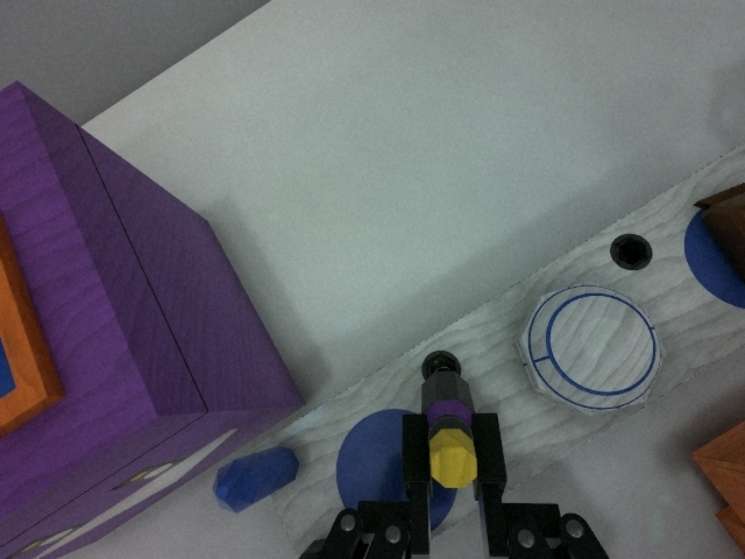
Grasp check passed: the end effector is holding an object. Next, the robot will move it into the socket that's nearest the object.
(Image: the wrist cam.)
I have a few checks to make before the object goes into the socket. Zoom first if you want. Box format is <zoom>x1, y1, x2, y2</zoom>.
<zoom>390, 300, 510, 420</zoom>
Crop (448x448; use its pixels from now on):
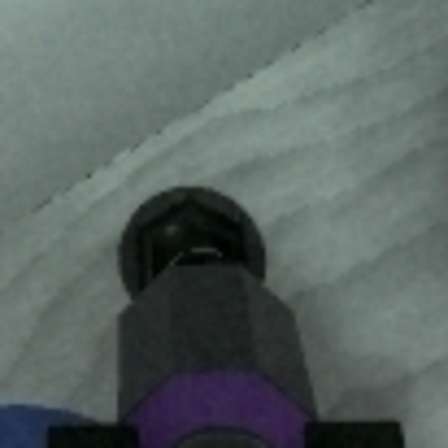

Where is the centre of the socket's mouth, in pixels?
(191, 259)

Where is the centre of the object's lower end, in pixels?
(199, 278)

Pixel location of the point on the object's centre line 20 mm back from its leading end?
(211, 380)

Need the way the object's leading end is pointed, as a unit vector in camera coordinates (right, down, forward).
[0.12, -0.18, 0.98]

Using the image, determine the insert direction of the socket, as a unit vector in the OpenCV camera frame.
[0.15, 0.25, 0.96]

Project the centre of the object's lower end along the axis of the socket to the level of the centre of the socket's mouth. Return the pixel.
(199, 282)

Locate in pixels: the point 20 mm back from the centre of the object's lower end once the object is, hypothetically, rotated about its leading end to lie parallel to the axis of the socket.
(200, 267)

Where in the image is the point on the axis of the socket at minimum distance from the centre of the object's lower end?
(191, 254)

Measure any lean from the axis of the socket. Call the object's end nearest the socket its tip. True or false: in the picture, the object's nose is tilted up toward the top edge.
True

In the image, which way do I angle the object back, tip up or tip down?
Tip down

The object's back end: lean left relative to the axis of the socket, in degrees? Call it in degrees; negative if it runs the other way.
-1.3

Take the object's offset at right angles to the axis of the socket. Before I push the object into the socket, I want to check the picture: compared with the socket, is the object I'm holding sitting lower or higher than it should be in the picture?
lower

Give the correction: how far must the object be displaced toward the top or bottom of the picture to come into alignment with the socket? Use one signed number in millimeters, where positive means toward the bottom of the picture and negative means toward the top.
-2.2 mm
